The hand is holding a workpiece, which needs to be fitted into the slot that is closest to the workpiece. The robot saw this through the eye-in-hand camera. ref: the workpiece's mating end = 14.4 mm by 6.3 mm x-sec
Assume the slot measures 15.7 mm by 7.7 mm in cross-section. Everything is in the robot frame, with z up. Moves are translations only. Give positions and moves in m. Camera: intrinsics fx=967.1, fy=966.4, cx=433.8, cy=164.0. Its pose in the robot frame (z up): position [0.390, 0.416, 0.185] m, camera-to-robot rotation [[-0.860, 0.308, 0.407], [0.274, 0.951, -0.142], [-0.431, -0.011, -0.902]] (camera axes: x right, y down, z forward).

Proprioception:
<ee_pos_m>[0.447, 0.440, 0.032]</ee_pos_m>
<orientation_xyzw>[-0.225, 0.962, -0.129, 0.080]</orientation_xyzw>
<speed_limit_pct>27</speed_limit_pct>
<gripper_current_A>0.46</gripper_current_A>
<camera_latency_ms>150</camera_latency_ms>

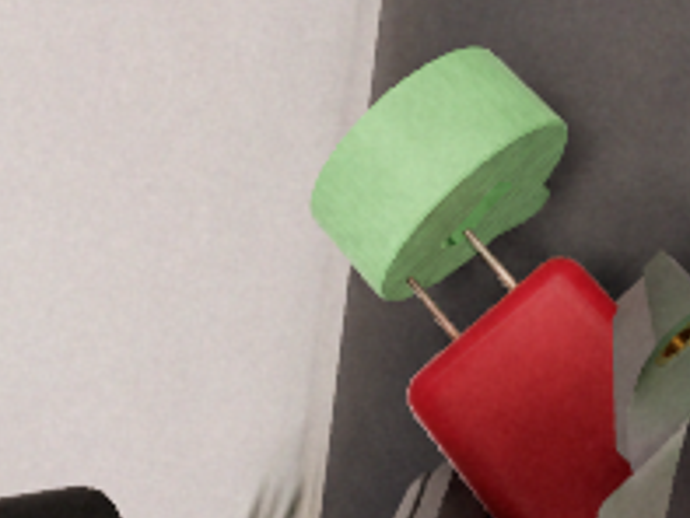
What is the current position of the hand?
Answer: [0.447, 0.440, 0.032]
